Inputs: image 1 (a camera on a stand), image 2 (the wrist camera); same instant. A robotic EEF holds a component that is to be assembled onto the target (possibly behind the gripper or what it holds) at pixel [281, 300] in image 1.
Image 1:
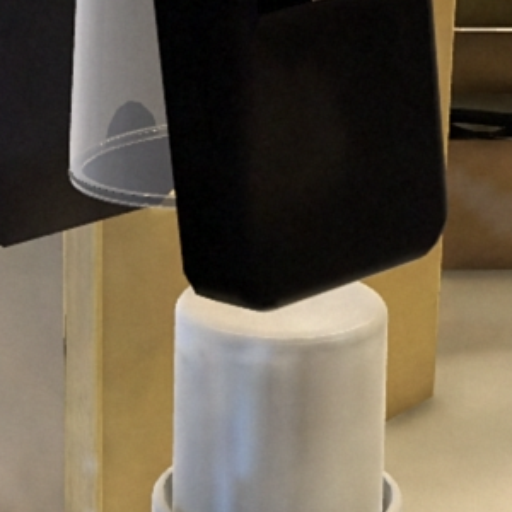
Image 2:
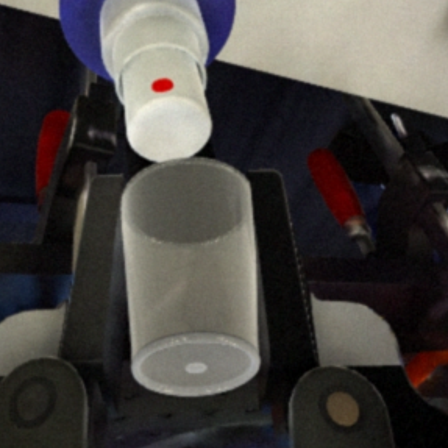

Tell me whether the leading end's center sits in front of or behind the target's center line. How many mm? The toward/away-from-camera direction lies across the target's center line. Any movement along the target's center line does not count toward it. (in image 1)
6.1 mm in front
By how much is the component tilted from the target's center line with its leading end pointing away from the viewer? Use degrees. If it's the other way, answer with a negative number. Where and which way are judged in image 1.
-4
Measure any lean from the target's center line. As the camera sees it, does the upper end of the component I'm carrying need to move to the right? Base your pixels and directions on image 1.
Yes
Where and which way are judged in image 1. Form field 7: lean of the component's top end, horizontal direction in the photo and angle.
Left, 5°
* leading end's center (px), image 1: [235, 166]
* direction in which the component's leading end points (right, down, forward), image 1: [0.04, 0.95, 0.31]
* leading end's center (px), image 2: [187, 204]
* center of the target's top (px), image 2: [170, 133]
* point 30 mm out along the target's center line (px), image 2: [191, 253]
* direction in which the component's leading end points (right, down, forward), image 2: [-0.05, -0.66, 0.75]
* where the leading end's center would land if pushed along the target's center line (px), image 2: [179, 157]
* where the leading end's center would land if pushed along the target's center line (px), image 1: [232, 327]
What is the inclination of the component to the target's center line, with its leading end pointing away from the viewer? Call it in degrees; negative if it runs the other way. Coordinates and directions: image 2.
0
